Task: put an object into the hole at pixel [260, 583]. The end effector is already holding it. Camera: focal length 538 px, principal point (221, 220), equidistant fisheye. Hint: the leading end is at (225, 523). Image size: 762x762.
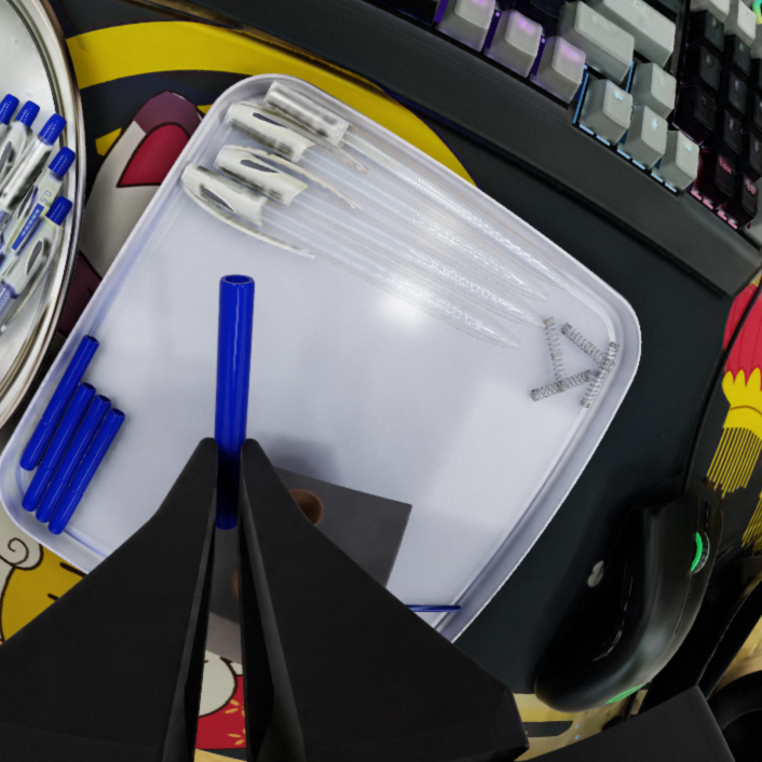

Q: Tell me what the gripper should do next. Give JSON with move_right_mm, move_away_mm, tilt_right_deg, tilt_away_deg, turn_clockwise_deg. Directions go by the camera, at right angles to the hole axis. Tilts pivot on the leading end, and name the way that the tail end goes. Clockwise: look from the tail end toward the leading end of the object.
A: {"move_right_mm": 5.9, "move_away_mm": -7.6, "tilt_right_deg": -8, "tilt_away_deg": -17, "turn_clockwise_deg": 0}

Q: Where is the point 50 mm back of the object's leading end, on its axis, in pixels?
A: (236, 311)

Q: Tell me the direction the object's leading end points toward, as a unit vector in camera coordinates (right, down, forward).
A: [-0.03, 0.98, 0.19]

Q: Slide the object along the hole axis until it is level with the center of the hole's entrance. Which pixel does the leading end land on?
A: (232, 559)

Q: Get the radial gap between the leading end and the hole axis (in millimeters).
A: 9.7 mm
